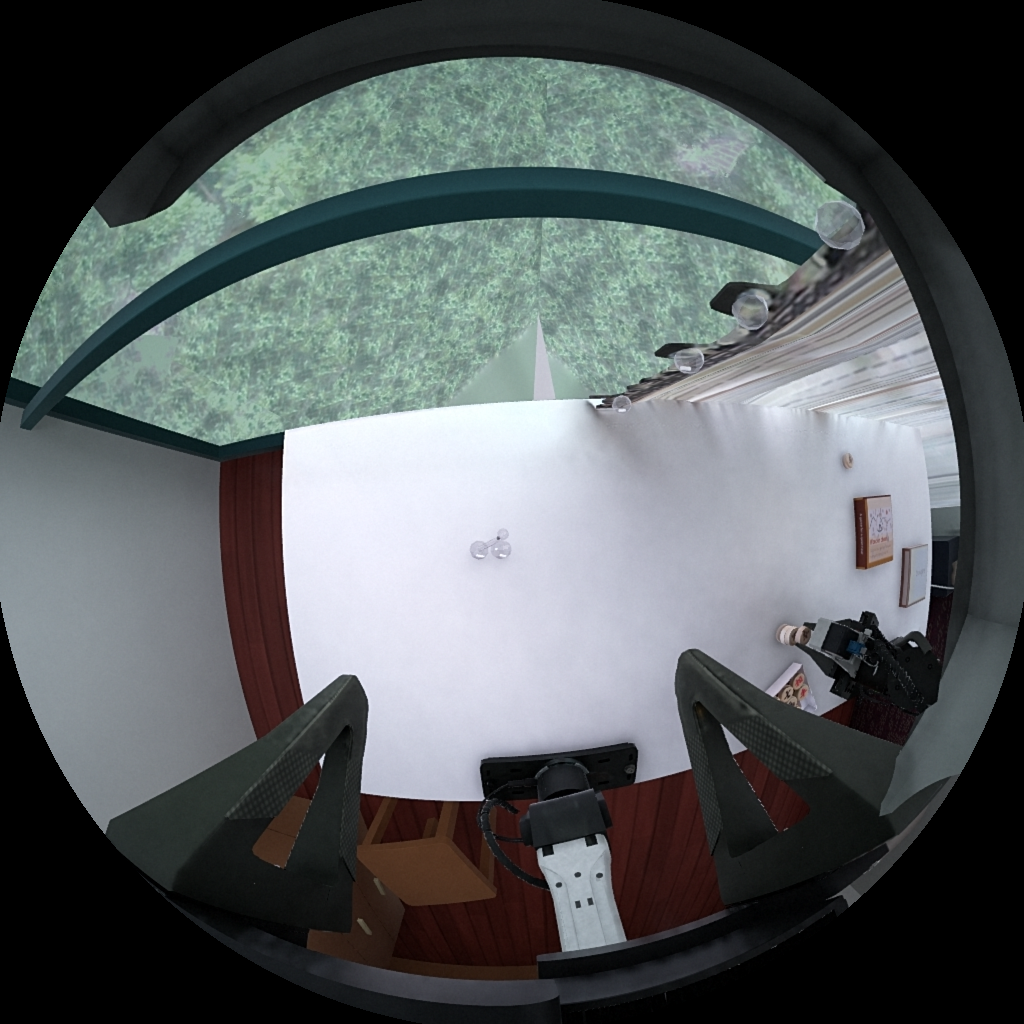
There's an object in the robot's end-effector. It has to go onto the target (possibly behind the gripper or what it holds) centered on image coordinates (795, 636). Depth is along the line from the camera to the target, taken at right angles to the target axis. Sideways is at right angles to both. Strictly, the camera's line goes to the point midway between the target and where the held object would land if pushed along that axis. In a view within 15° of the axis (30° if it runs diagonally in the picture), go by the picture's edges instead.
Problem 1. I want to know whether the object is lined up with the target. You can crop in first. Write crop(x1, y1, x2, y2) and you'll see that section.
crop(740, 570, 840, 670)
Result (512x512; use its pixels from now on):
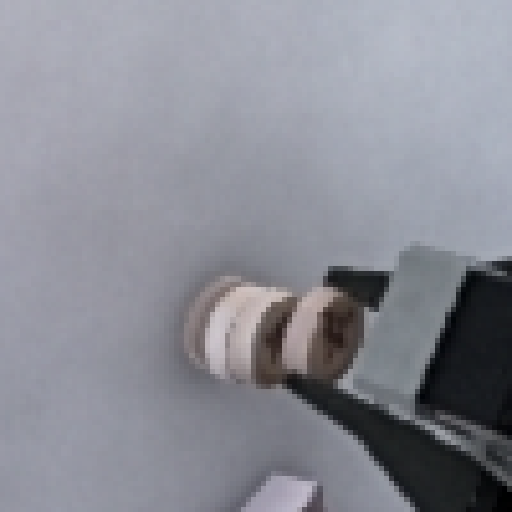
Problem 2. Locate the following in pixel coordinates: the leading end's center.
x=312, y=332
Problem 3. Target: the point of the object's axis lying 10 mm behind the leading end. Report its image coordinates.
x=337, y=341
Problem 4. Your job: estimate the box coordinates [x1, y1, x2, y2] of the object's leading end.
[280, 284, 342, 379]
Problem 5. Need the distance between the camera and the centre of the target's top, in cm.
55.1 cm
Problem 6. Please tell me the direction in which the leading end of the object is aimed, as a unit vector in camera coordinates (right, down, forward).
[-0.04, 0.03, 1.00]
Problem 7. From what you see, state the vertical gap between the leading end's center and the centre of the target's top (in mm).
12 mm
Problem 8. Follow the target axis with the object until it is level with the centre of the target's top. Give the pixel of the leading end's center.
x=283, y=322
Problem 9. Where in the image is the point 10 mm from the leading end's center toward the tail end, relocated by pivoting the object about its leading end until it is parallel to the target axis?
x=336, y=340
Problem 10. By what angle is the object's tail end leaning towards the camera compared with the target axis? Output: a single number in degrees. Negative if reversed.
-2
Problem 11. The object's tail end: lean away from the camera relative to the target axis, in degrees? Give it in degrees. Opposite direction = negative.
2
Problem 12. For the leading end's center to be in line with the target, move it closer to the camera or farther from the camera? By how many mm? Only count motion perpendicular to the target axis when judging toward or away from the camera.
Unclear from this view: probably between 4 mm closer and 7 mm farther. I'd look again from closer, or from another side.
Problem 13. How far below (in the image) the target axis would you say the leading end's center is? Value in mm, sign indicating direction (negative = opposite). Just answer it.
-5
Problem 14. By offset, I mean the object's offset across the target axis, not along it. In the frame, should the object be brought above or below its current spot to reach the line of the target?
Below
